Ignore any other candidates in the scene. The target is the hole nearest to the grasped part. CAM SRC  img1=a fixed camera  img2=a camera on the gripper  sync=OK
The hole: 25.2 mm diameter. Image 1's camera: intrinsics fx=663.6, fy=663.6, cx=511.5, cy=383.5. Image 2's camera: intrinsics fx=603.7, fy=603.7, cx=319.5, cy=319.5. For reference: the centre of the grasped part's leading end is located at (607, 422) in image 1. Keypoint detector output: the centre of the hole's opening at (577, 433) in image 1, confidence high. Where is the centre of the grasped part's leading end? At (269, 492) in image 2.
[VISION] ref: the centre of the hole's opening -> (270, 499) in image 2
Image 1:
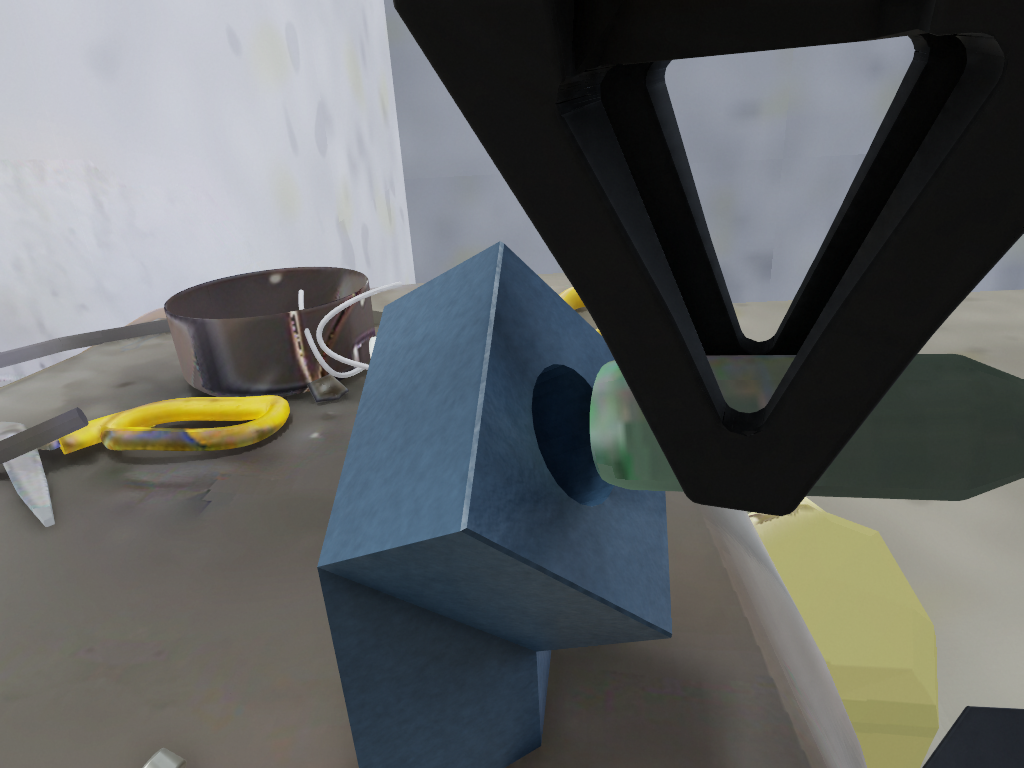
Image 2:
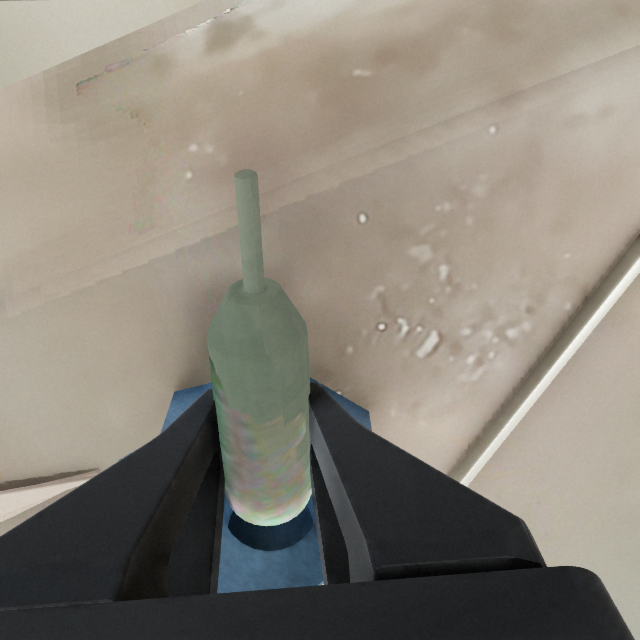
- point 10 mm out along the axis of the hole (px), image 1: (627, 417)
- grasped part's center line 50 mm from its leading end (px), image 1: (962, 427)
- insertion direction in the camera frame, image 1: [-0.77, 0.31, 0.56]
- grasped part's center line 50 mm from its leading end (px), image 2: (257, 329)
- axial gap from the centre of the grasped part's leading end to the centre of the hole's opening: 6 mm
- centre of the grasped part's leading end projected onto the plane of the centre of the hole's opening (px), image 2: (269, 500)
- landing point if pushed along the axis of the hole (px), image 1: (577, 431)
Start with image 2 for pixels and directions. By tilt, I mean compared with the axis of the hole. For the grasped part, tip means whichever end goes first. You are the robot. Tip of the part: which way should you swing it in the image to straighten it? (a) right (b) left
b
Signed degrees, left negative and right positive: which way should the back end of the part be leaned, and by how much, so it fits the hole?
+3°
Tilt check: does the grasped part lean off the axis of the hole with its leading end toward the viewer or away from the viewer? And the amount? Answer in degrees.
toward, 20°
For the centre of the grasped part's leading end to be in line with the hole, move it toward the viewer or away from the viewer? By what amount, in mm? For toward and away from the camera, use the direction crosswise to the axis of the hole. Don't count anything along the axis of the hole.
0 mm
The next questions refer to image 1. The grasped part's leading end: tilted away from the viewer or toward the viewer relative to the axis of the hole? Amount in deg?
toward, 10°
